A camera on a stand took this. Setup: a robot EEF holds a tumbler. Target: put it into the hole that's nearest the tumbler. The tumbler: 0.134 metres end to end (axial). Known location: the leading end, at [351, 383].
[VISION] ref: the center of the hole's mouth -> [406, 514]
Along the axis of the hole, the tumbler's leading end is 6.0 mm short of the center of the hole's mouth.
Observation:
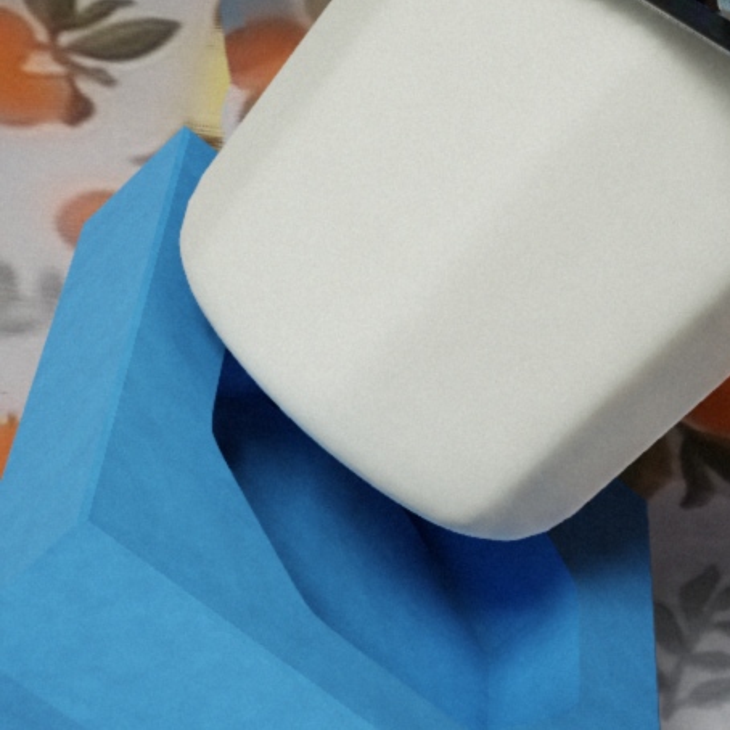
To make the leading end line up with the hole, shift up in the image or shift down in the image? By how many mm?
19.0 mm down
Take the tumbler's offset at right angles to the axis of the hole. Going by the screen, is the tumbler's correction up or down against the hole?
The correction is down on the screen.
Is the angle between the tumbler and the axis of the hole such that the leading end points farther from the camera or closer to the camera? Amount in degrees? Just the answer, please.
10° closer
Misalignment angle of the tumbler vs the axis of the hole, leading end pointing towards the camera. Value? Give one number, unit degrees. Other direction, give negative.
10
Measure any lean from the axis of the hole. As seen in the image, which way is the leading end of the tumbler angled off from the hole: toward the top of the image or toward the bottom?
bottom
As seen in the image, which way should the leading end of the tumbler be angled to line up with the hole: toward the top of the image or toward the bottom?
top
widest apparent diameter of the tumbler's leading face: 459 px
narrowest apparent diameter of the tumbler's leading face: 135 px
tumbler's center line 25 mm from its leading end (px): [469, 255]
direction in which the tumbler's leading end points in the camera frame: [-0.66, 0.71, 0.24]
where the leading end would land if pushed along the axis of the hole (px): [323, 407]
